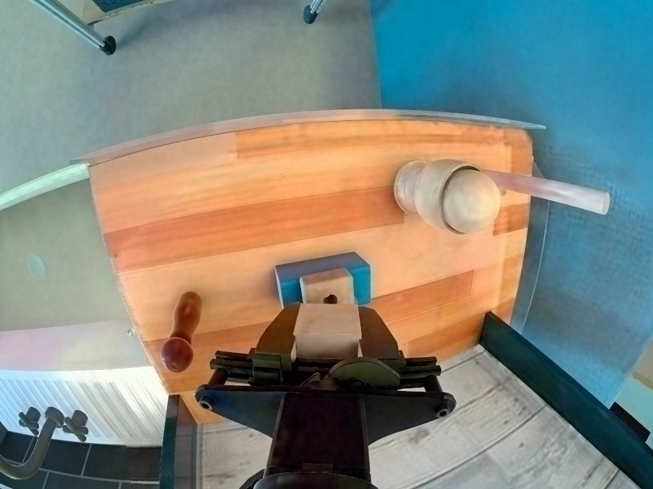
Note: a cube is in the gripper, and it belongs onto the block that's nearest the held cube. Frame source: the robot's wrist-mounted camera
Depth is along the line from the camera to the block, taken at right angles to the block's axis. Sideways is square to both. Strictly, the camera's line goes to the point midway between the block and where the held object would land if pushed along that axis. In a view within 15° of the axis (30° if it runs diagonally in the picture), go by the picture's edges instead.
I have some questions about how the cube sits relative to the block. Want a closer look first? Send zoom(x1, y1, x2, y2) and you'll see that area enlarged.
zoom(240, 240, 380, 380)
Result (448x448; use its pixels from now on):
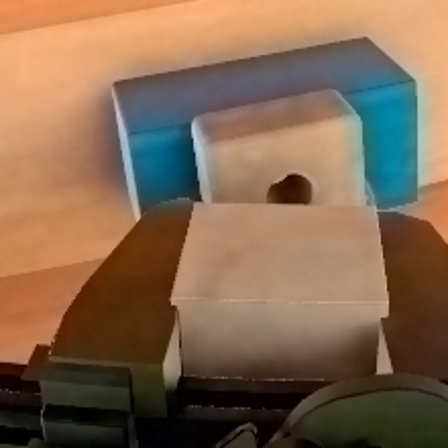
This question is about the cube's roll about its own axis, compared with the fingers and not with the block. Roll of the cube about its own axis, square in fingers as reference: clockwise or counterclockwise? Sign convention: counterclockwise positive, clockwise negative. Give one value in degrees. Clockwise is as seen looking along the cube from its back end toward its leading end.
0
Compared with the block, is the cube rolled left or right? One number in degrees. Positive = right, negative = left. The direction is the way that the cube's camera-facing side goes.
6
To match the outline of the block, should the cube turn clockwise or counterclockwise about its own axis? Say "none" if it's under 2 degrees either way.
Counterclockwise
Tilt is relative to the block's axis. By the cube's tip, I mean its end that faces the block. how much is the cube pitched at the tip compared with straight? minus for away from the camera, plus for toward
-10°
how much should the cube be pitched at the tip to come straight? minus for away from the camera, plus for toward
+10°
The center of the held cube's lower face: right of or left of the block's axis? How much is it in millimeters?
Left, 8.1 mm
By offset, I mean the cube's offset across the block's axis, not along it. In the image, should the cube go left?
No
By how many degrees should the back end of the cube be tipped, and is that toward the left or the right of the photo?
15°, toward the right.
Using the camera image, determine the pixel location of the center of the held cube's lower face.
(284, 278)
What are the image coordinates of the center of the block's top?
(291, 198)
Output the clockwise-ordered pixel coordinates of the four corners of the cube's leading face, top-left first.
(194, 201), (376, 205), (367, 346), (200, 342)
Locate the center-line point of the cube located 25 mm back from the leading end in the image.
(279, 368)
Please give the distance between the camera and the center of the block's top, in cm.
17.2 cm
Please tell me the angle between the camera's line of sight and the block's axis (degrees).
34 degrees
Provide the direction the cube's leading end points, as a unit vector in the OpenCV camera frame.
[0.04, -0.27, 0.96]
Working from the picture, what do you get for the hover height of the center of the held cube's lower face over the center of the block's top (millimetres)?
20.0 mm
